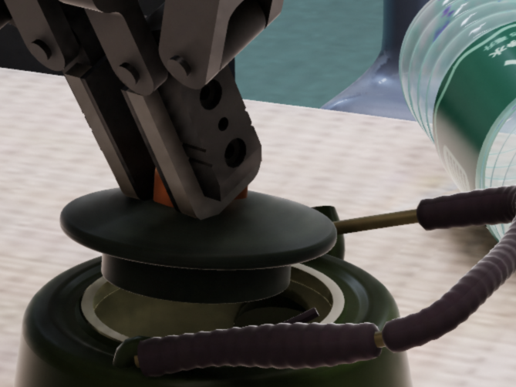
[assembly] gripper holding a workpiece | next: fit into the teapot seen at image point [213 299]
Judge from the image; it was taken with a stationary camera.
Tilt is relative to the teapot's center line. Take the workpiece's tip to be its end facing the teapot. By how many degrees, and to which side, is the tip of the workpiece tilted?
4° to the left
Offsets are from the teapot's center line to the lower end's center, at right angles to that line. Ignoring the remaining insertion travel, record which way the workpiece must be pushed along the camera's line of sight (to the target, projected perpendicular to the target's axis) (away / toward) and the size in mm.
Away, 2 mm
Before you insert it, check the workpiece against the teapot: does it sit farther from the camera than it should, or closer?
Closer
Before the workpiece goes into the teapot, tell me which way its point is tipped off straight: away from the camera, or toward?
Toward
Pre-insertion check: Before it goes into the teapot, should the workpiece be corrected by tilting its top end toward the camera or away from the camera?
Its top end should be tilted 6° toward the camera.
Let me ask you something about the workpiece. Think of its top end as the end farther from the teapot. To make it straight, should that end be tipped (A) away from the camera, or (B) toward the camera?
B
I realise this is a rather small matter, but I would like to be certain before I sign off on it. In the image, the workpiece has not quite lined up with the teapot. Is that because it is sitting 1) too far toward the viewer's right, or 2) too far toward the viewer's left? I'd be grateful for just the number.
2
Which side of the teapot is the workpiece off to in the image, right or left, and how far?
Left, 4 mm
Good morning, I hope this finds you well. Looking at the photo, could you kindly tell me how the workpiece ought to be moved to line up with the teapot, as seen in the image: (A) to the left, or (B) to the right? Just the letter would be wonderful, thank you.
B
